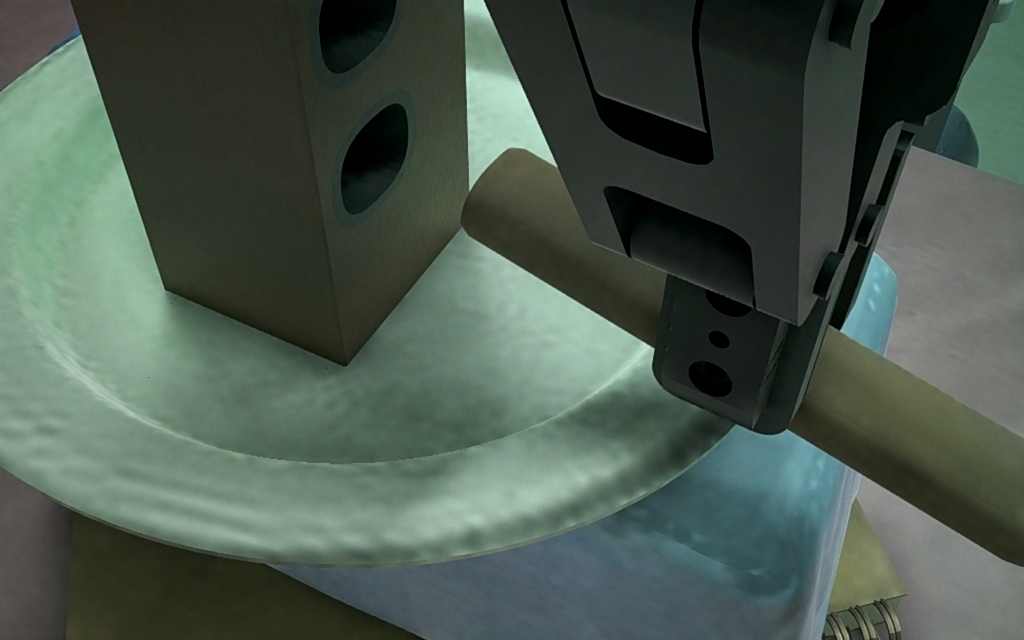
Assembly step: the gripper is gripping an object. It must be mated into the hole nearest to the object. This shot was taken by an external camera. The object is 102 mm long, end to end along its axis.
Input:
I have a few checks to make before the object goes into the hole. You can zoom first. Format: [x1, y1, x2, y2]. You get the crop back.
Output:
[240, 0, 770, 530]
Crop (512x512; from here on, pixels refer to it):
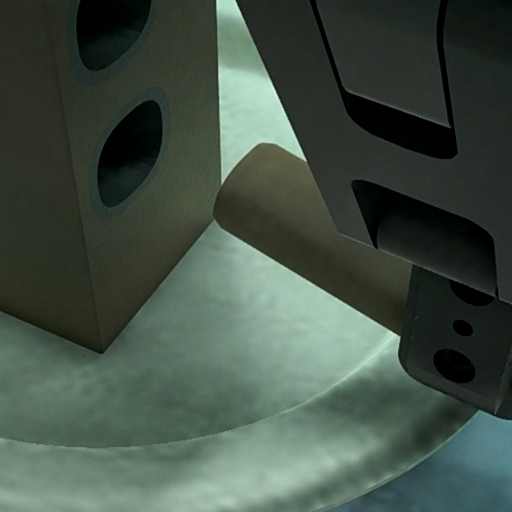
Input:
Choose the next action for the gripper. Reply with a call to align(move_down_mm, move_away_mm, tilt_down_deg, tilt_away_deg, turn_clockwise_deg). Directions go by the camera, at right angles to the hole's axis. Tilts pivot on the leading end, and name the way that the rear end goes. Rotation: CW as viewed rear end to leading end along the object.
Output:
align(1.9, 1.3, -11, -5, 0)
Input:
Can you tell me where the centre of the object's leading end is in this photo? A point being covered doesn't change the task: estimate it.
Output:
[239, 180]
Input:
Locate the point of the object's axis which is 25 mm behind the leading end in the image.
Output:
[362, 253]
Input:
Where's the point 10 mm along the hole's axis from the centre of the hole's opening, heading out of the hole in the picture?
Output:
[179, 170]
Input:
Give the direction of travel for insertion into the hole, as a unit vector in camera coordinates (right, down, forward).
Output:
[-0.89, -0.35, 0.31]
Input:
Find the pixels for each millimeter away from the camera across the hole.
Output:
2.6
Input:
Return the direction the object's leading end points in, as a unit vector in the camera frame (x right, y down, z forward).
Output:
[-0.83, -0.52, 0.20]
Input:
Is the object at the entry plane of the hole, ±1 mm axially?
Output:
No
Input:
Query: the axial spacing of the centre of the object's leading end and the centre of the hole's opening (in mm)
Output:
22 mm
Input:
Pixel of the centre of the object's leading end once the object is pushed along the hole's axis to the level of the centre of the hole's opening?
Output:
[131, 142]
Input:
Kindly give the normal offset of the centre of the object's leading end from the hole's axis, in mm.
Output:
2 mm
